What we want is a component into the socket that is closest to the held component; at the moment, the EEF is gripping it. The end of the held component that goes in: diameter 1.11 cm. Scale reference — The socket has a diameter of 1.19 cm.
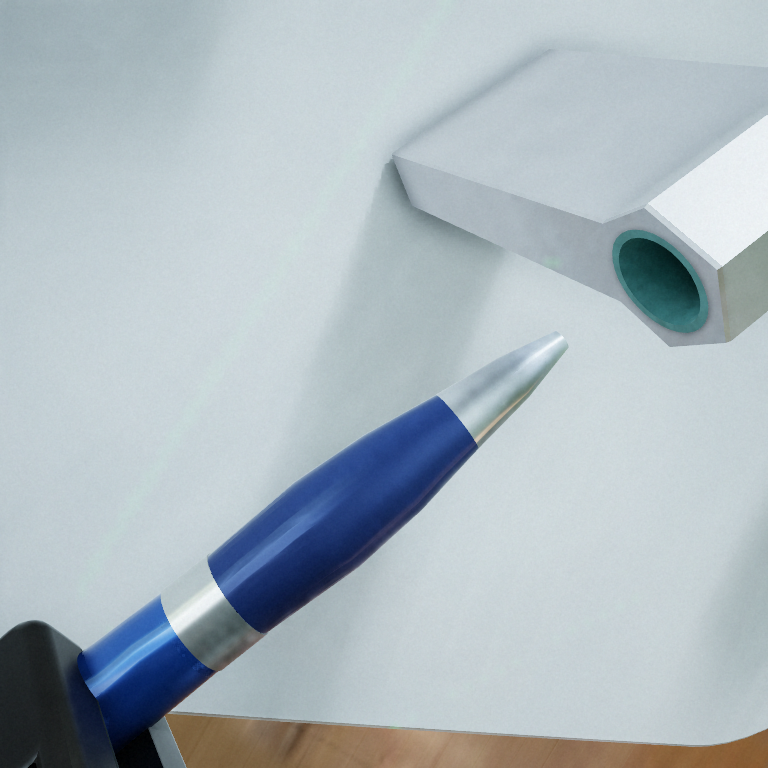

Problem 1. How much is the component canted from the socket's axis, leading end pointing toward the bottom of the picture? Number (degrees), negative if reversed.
-1

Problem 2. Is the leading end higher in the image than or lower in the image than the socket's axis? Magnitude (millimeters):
Higher, 1.5 mm

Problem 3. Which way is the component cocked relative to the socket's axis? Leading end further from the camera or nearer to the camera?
Nearer

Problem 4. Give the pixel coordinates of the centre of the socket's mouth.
[657, 282]

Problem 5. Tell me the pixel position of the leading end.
[561, 339]

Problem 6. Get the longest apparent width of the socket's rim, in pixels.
104 px

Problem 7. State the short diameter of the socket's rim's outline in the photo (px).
58 px

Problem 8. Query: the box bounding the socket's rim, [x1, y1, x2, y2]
[619, 238, 700, 325]

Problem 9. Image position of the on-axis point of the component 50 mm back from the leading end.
[202, 622]

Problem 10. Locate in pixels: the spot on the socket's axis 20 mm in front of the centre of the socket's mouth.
[527, 383]

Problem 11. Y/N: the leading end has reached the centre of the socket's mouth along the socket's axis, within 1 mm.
No

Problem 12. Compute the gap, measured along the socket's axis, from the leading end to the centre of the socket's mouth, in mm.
13.7 mm

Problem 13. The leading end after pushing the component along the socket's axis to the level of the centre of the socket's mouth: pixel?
[649, 272]
